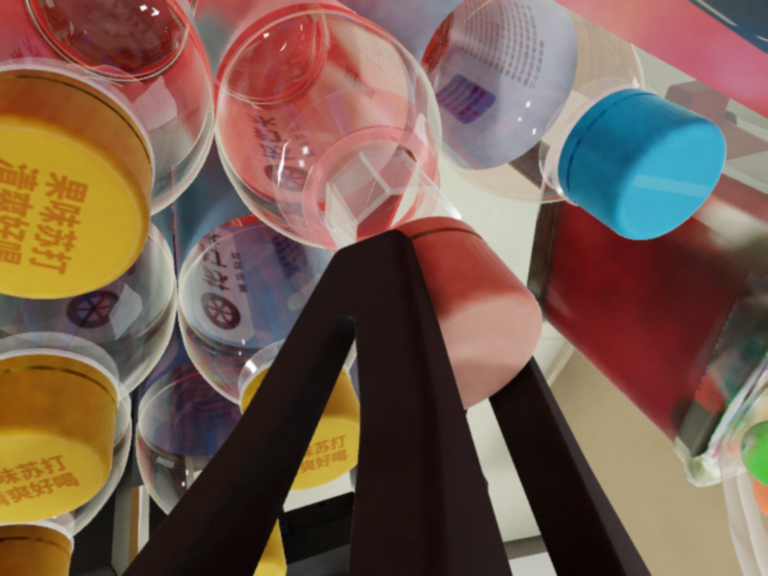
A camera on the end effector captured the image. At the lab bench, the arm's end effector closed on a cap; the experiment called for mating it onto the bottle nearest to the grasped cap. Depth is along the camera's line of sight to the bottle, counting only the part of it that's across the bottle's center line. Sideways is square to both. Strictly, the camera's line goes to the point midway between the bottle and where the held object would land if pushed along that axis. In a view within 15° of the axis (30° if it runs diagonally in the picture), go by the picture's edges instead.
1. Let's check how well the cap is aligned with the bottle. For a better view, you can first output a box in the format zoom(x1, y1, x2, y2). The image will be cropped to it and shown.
zoom(320, 80, 610, 370)
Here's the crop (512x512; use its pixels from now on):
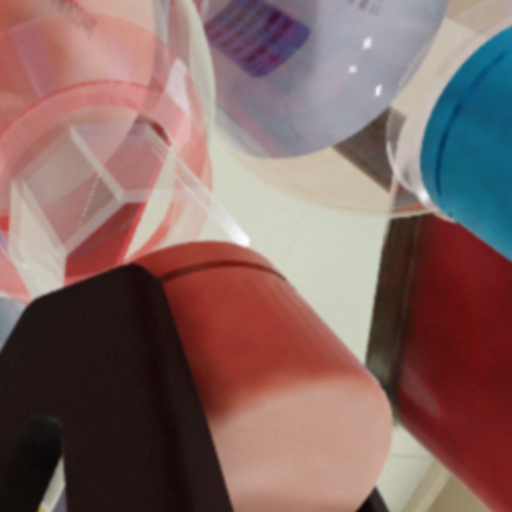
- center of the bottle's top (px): (149, 284)
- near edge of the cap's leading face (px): (108, 275)
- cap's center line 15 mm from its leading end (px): (236, 458)
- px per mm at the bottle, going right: 9.2
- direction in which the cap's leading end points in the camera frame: [-0.38, -0.62, 0.68]
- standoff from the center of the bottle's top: 7.9 mm
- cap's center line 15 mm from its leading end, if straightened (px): (228, 454)
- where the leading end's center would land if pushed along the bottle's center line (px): (141, 320)

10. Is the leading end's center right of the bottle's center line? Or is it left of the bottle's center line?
left

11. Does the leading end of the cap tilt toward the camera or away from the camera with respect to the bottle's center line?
toward

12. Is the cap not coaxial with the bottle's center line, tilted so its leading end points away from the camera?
no

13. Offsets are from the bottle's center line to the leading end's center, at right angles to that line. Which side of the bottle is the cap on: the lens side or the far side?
the far side

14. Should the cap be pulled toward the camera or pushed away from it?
pulled
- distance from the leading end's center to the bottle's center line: 4.8 mm
